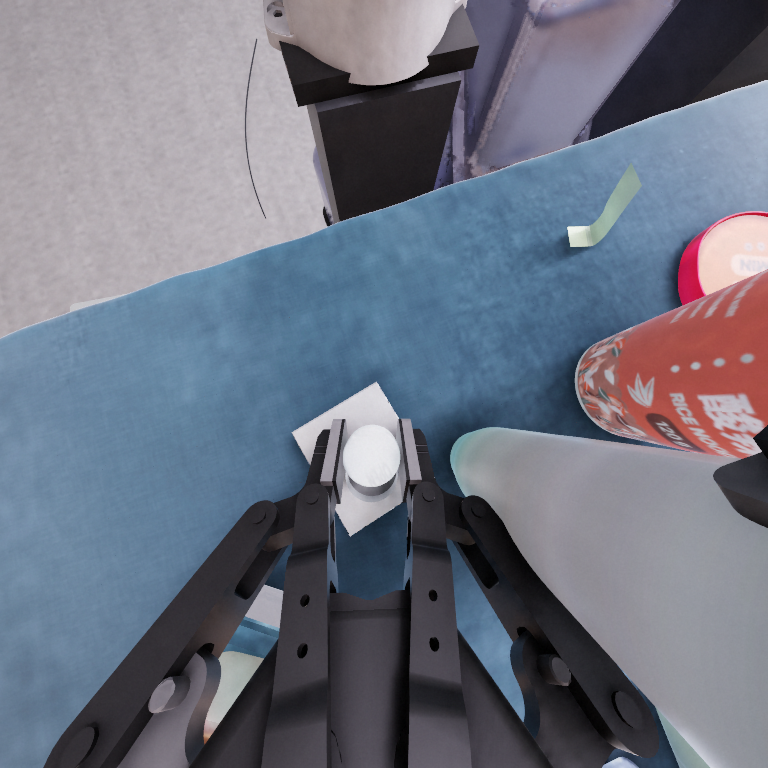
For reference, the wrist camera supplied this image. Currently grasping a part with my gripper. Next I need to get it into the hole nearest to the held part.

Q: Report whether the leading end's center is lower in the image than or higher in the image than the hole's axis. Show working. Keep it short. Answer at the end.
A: Leading end at [371, 451], hole at [371, 475]
Gap along the axis ≈ 14.0 mm
Pushed straight in, it lands at [372, 446]
Its miss has a component of 28.2 px up in the image
Scale that way ≈ 1.59 px/mm
Offset = 28.2 / 1.59 = 17.7 mm
Answer: Higher
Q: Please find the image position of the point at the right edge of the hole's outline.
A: [397, 474]
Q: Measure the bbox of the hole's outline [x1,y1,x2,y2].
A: [345, 448, 397, 502]
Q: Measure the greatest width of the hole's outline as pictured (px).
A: 54 px
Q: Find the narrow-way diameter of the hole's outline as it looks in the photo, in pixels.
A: 52 px
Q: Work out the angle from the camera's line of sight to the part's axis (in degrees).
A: 11°
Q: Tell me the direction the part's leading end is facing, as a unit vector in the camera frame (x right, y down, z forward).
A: [-0.04, 0.10, 0.99]
